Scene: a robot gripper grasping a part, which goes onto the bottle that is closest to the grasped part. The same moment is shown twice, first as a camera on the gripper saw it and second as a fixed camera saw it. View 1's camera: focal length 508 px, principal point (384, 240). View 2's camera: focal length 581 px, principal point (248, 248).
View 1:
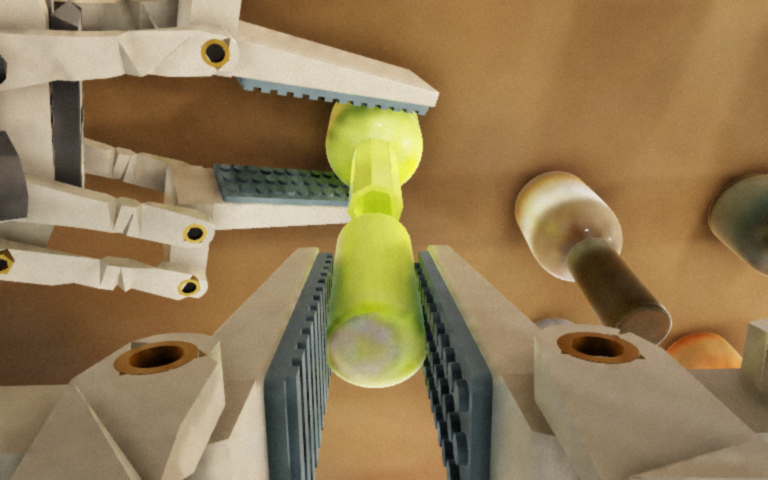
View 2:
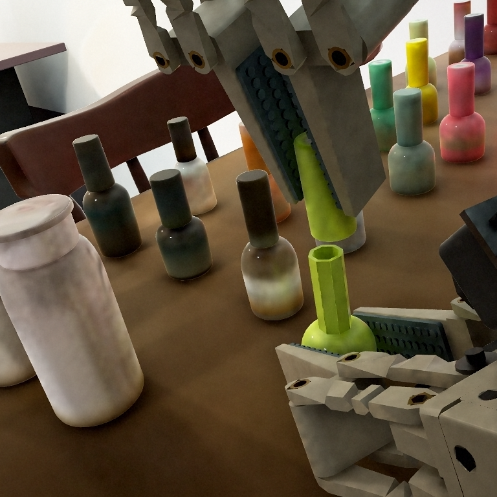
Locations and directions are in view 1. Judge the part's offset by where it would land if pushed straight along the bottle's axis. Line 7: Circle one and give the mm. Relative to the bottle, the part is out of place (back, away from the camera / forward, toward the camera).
Back, away from the camera, 6 mm
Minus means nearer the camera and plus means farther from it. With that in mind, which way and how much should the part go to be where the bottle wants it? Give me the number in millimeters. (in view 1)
-6 mm
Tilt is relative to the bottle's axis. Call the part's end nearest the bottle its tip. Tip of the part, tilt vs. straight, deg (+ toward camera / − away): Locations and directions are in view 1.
-2.1°
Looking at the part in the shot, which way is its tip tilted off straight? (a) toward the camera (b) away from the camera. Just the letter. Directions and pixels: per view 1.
b
